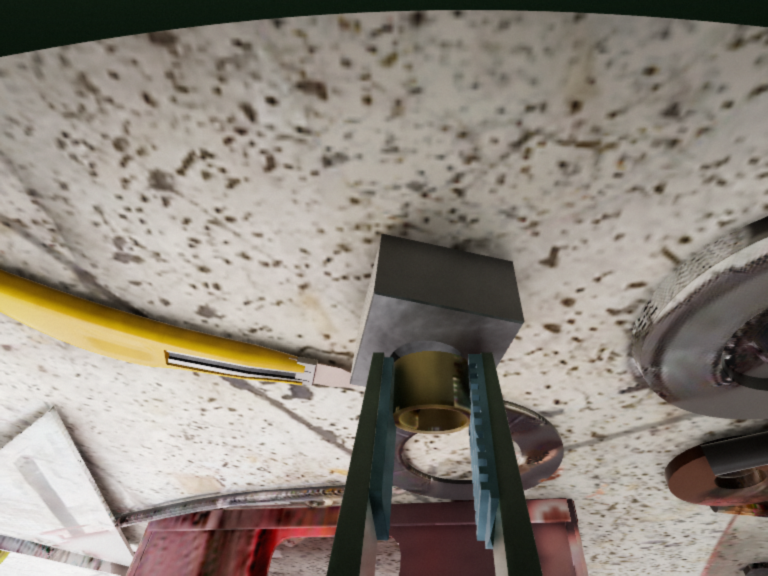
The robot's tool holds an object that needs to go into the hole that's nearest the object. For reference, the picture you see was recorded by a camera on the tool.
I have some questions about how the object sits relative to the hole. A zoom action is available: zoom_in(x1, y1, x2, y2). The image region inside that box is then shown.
zoom_in(320, 240, 530, 450)
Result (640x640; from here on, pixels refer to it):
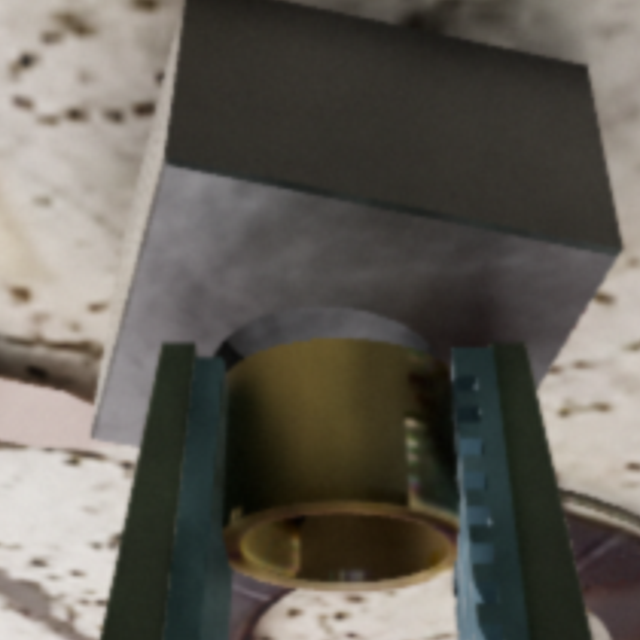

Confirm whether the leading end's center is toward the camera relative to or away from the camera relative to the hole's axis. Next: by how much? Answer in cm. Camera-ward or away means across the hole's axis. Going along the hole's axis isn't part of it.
toward, 0.9 cm

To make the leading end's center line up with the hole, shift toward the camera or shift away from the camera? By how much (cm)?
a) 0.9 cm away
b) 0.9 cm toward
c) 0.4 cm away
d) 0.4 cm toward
a

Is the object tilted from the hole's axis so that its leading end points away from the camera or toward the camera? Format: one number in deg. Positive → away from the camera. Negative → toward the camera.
-11.7

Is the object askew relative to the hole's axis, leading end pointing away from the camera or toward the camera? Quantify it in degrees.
toward, 11.7°

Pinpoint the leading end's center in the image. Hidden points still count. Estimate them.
(341, 394)

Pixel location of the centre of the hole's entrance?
(327, 383)

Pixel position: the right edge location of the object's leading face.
(465, 395)

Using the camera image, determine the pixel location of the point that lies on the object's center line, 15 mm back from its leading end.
(343, 529)

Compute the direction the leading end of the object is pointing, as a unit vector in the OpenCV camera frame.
[0.05, -0.81, 0.58]

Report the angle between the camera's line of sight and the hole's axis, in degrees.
51.8°

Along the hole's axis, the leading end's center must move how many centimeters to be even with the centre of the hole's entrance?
0.9 cm

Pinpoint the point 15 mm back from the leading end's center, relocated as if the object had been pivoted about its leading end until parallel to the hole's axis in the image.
(341, 515)

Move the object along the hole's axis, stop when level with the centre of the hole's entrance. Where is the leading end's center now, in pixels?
(341, 331)
